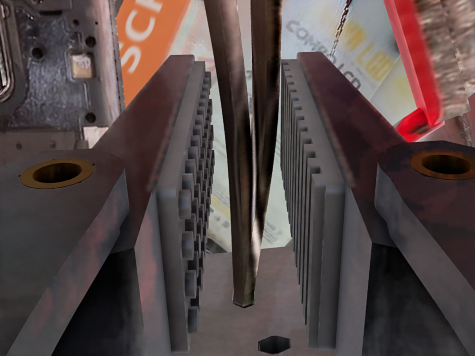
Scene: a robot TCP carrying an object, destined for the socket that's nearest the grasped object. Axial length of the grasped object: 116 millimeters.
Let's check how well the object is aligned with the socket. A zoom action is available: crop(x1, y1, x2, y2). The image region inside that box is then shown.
crop(100, 86, 370, 356)
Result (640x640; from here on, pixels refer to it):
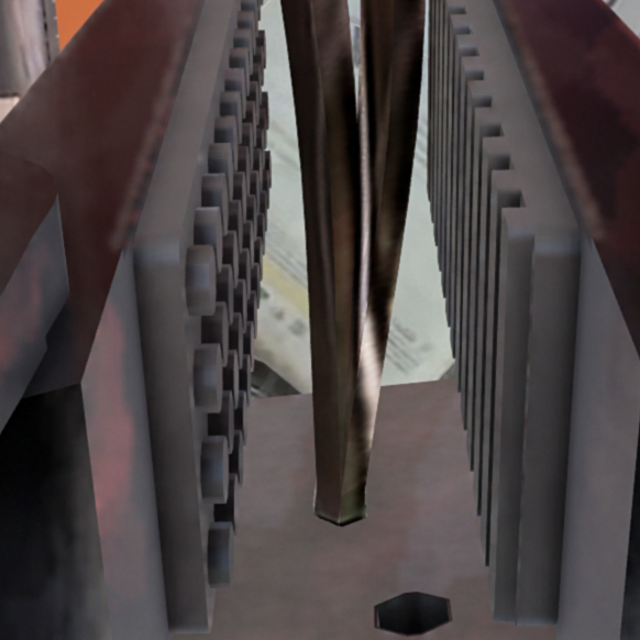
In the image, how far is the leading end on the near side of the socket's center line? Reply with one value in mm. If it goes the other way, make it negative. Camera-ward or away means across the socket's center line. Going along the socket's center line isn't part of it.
-0.7
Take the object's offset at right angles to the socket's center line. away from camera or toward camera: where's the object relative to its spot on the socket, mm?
away from camera, 0.7 mm
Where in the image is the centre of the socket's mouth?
(412, 613)
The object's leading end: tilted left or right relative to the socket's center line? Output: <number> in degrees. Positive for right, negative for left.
-7
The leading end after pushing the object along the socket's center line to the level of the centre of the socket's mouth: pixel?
(353, 616)
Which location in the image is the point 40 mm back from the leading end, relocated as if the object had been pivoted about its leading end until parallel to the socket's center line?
(287, 100)
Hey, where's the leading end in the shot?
(340, 509)
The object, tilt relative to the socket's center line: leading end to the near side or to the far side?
Far side
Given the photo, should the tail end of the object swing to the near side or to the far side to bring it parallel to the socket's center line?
Far side
